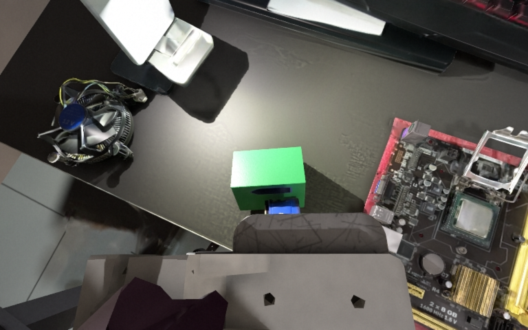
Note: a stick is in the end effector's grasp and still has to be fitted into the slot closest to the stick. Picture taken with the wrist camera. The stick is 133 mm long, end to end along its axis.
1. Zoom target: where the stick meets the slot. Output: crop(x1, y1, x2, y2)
crop(220, 170, 320, 270)
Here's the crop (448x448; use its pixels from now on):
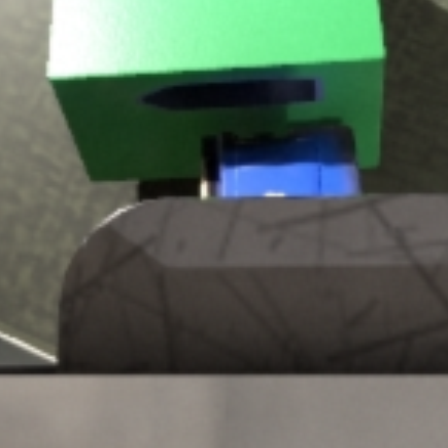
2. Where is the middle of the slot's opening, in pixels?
[228, 94]
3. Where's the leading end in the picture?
[276, 134]
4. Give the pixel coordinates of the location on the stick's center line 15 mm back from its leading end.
[279, 187]
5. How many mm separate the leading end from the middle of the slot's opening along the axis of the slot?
3 mm
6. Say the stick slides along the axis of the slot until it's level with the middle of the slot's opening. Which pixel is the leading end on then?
[275, 122]
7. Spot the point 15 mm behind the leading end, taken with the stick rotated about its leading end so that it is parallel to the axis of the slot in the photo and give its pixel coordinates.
[279, 197]
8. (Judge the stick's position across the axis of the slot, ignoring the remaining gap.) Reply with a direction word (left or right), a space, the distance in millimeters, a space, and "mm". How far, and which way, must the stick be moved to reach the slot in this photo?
left 10 mm
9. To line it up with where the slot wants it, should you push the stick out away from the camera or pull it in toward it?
Pull in
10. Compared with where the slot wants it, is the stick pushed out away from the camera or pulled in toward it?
Pushed out
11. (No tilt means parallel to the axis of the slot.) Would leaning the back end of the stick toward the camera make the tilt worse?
Yes
